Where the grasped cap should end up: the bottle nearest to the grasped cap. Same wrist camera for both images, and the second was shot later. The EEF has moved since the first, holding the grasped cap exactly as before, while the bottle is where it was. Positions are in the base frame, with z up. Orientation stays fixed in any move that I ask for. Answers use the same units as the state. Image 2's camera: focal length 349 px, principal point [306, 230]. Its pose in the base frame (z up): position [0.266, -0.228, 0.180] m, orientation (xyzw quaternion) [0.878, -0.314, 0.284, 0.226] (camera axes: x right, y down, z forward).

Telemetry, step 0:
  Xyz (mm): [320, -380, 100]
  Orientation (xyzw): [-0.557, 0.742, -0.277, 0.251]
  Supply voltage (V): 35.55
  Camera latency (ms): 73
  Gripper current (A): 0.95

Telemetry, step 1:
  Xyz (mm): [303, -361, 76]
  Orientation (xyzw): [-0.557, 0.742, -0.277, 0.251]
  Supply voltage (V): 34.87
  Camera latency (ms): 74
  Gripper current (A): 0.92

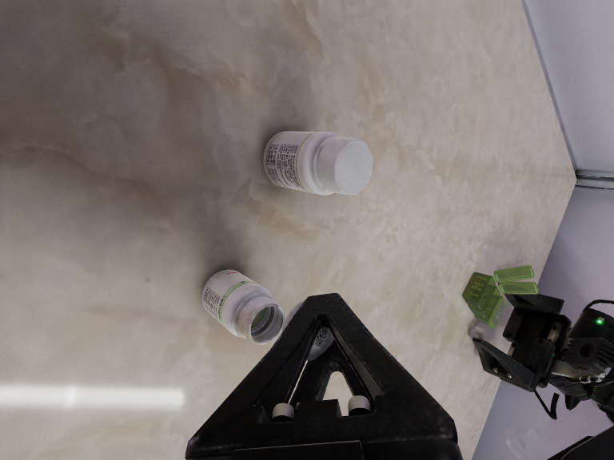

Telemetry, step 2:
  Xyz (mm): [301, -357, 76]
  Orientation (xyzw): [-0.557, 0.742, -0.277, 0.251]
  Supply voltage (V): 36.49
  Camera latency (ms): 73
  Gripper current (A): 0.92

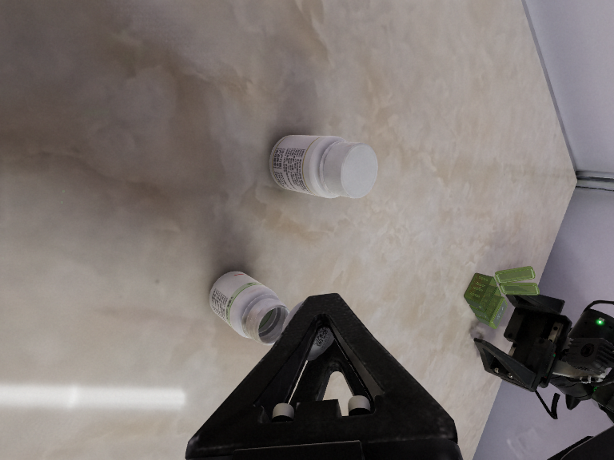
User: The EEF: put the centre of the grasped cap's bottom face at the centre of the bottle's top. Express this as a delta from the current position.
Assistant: [-8, -5, -19]
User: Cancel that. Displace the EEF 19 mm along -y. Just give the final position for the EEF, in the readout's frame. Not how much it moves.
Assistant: [301, -376, 76]
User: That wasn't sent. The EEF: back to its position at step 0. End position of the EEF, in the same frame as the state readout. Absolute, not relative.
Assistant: [320, -380, 100]
